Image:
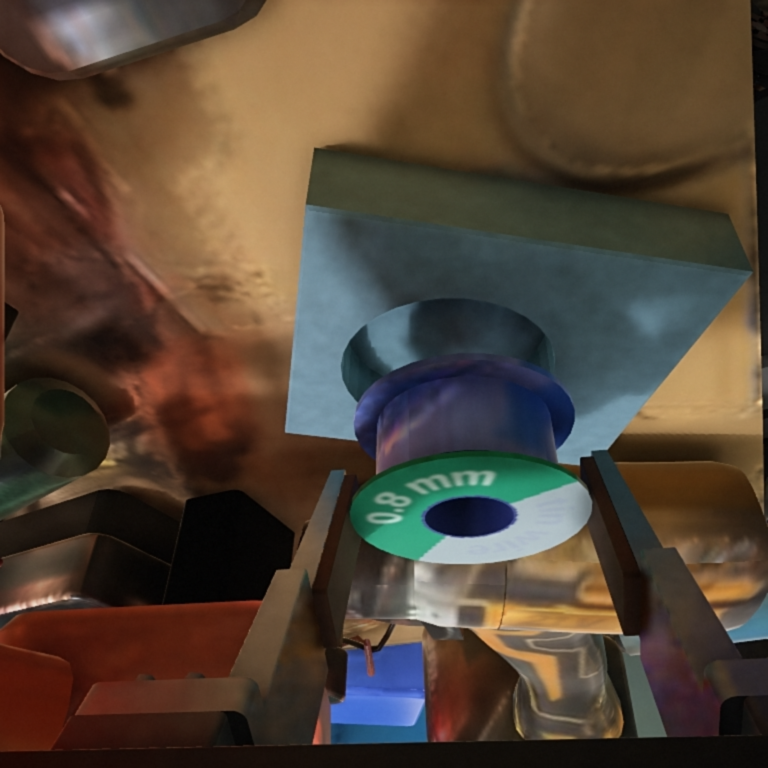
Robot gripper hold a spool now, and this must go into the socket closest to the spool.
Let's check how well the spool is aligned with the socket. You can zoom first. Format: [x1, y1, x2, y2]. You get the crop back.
[290, 290, 740, 740]
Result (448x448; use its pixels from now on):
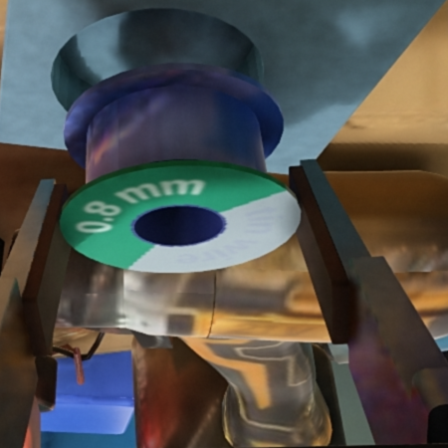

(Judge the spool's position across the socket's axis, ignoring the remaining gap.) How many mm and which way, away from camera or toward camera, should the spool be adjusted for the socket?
0.9 mm away from the camera.

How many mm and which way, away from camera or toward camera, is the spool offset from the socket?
0.9 mm toward the camera.

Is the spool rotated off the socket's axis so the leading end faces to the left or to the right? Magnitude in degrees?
left, 1 deg

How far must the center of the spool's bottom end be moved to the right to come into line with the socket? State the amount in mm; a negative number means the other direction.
-3.6

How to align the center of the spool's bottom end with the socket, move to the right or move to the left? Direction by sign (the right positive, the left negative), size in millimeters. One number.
-3.6
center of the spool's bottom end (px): [171, 131]
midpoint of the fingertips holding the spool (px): [177, 198]
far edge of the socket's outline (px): [159, 140]
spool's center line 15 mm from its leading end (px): [175, 181]
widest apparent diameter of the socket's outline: 213 px
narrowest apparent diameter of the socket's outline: 131 px
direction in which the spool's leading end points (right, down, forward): [0.01, -0.80, 0.60]
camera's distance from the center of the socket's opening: 18.9 cm
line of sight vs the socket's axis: 52 deg
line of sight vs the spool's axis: 56 deg
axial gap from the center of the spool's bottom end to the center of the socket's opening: 17.2 mm
